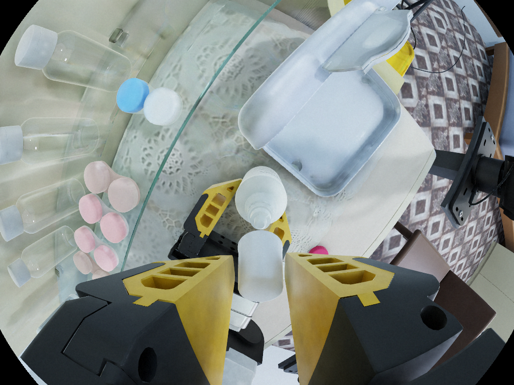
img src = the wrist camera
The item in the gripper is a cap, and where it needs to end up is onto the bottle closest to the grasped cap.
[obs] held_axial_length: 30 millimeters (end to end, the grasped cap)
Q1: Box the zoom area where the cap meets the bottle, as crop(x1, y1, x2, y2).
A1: crop(180, 190, 290, 300)
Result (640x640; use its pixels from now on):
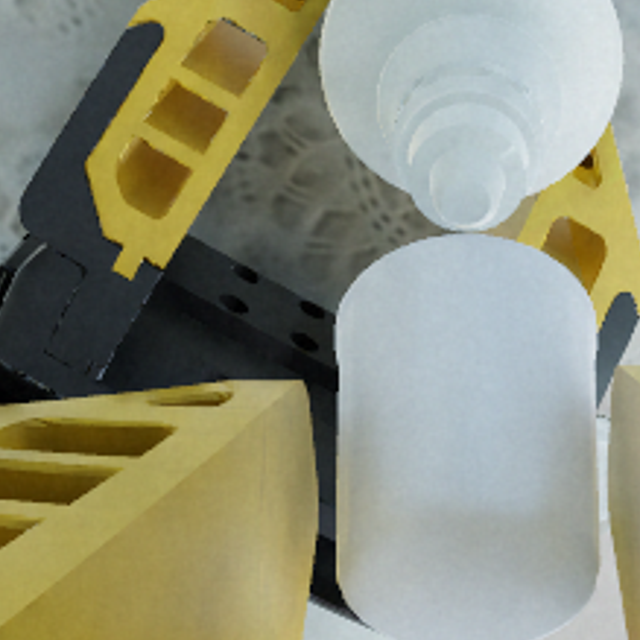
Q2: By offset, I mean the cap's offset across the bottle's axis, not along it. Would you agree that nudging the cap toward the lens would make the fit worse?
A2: No
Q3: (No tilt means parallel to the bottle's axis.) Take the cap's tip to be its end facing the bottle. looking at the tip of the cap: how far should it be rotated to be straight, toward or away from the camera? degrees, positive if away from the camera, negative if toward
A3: +11°
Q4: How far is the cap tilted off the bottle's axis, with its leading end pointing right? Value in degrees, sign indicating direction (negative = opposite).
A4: -1
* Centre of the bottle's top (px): (466, 203)
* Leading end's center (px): (466, 335)
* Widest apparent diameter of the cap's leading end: 260 px
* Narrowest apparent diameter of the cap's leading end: 194 px
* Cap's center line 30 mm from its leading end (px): (468, 587)
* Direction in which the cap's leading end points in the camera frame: [0.01, -0.43, 0.90]
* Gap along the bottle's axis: 14.3 mm
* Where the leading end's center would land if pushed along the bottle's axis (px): (466, 267)
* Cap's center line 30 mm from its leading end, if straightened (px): (464, 538)
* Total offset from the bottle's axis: 7.5 mm
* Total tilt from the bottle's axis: 11°
